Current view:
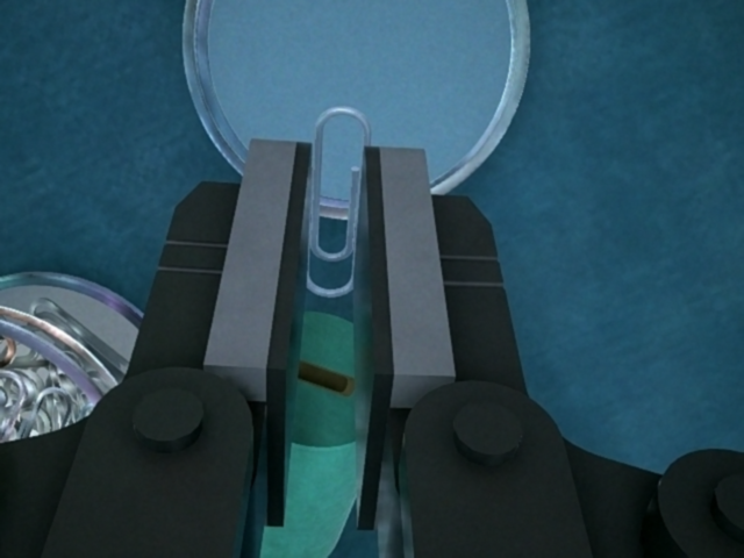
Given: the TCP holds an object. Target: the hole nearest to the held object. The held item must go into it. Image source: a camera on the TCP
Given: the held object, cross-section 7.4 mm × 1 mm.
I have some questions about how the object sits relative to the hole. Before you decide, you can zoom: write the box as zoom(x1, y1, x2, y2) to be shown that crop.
zoom(160, 100, 520, 460)
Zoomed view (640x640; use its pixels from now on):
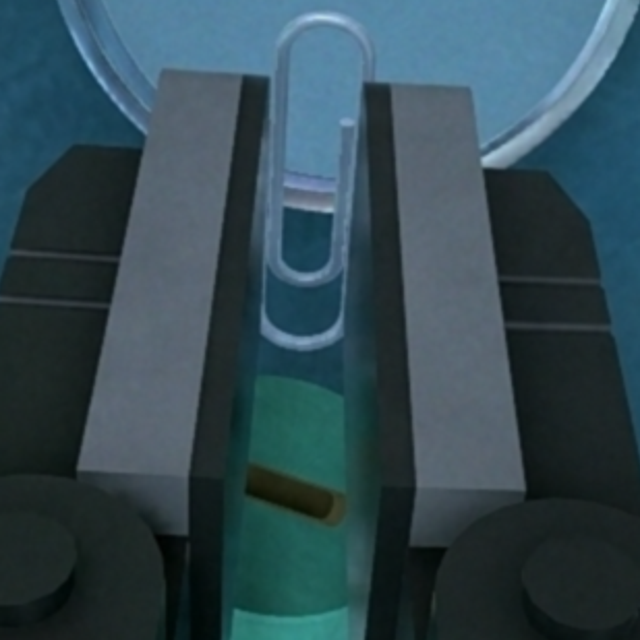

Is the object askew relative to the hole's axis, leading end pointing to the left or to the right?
right

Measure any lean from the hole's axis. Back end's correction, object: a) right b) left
a

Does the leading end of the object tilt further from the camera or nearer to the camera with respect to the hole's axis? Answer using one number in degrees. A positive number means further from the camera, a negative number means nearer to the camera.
-5

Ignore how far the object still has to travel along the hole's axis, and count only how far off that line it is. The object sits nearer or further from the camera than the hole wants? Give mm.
Further, 4.0 mm.

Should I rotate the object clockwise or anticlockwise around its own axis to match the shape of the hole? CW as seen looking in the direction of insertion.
clockwise

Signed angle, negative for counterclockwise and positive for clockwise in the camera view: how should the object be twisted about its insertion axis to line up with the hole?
13°

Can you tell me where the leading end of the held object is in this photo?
[300, 348]

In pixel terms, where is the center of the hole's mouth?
[275, 488]

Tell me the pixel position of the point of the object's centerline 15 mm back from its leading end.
[310, 182]

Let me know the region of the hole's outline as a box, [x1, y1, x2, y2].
[213, 456, 337, 522]

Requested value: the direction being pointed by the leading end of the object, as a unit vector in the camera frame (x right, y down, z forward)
[-0.07, 0.75, 0.65]

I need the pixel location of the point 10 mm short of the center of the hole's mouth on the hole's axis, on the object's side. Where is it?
[299, 408]

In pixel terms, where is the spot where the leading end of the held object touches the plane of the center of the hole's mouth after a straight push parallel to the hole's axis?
[273, 445]

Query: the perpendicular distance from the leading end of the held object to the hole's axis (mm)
4.2 mm
